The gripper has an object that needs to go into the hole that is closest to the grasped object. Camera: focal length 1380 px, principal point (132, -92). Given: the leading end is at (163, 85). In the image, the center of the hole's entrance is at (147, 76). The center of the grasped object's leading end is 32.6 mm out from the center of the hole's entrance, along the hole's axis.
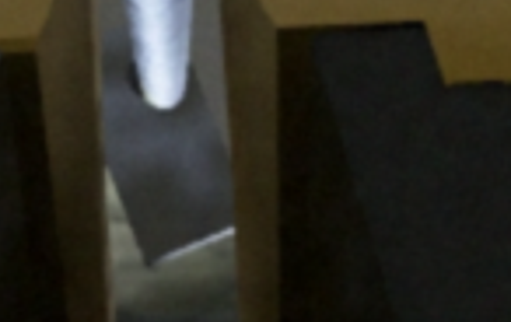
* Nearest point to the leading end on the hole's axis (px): (142, 67)

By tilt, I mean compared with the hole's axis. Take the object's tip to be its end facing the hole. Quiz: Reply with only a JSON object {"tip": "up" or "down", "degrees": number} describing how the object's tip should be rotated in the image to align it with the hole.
{"tip": "up", "degrees": 5}

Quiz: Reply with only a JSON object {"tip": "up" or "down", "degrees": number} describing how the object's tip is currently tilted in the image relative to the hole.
{"tip": "down", "degrees": 5}
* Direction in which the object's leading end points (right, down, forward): [0.03, 0.24, 0.97]
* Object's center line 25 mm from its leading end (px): (161, 63)
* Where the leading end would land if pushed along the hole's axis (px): (165, 92)

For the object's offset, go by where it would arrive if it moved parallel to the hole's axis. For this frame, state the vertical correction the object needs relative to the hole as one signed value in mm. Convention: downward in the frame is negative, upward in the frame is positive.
+2.5 mm

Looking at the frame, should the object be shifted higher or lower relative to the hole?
Higher
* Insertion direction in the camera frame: [0.03, 0.16, 0.99]
